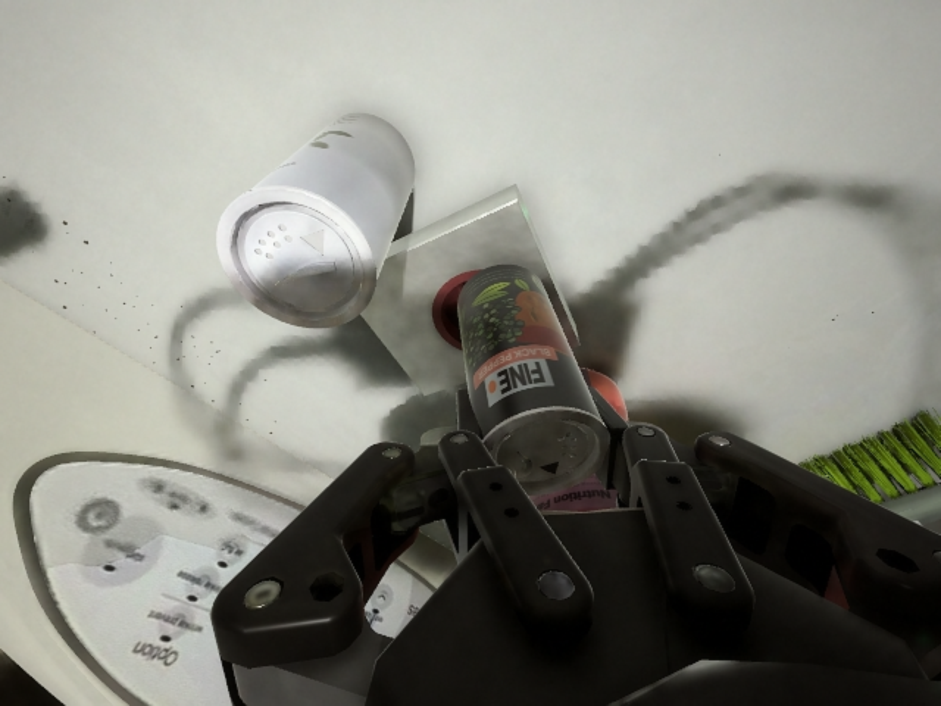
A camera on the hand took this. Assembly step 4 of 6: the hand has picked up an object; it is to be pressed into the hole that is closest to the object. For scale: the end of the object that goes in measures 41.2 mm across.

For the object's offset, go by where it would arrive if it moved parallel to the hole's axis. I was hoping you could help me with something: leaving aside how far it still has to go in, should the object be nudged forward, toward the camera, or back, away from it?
back
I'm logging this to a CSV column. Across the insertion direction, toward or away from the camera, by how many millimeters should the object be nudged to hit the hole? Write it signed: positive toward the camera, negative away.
-10.0
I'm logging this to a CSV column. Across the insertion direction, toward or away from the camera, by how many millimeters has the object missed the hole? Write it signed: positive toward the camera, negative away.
10.0
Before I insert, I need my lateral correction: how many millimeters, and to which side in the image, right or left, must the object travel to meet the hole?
8.4 mm, left
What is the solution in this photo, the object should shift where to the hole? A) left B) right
A
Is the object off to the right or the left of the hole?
It's off to the right.
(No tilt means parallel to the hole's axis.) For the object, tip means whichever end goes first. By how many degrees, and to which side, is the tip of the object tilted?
8.2° to the left
